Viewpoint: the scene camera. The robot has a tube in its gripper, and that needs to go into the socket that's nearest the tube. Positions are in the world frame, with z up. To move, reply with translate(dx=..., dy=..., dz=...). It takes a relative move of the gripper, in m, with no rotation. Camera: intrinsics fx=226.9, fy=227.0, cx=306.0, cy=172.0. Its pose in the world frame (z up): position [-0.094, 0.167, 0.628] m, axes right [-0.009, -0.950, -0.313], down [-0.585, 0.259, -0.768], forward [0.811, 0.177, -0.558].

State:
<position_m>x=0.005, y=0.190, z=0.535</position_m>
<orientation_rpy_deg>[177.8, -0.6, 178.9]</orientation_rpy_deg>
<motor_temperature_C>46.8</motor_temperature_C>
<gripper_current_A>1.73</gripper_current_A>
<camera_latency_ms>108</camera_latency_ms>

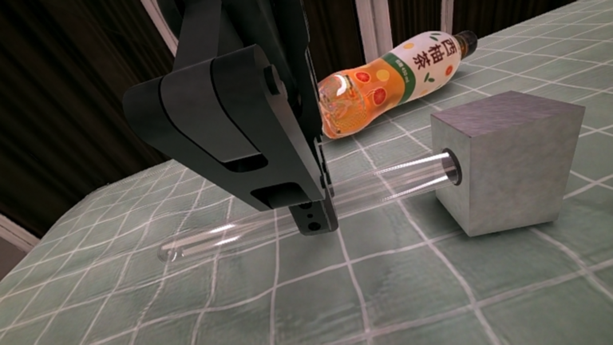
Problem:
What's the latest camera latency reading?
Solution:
108 ms
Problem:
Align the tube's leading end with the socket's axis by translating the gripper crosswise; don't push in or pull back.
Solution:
translate(dx=0.001, dy=0.000, dz=-0.002)
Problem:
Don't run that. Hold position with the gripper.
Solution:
translate(dx=0.000, dy=0.000, dz=0.000)
